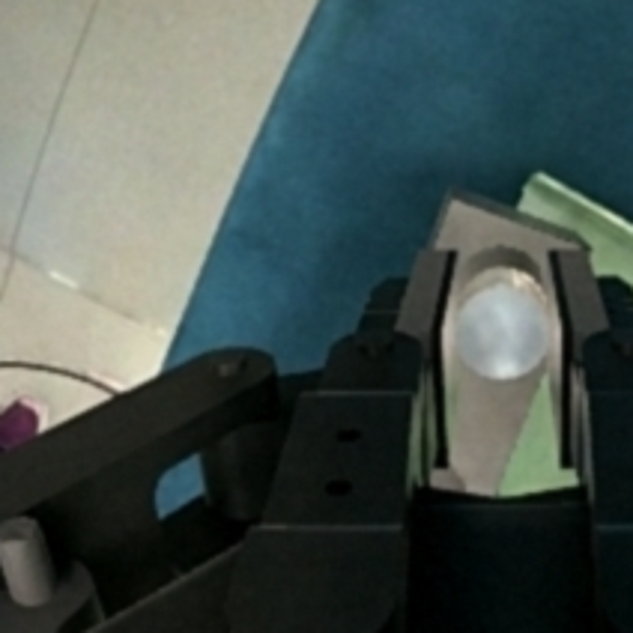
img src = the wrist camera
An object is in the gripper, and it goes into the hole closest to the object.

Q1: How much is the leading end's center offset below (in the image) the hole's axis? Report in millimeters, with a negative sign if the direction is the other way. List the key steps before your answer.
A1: Leading end at (501, 310), hole at (500, 292)
Gap along the axis ≈ 29.1 mm
Pushed straight in, it lands at (492, 278)
Its miss has a component of 13.5 px toward the top of the picture
Scale that way ≈ 4.72 px/mm
Offset = 13.5 / 4.72 = 2.9 mm
So: -2.9

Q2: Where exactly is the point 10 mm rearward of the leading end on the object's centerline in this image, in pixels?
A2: (501, 324)

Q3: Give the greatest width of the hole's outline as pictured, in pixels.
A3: 94

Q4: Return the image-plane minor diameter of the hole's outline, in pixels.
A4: 91

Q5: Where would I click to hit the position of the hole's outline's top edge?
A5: (500, 245)

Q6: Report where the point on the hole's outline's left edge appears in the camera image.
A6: (453, 292)
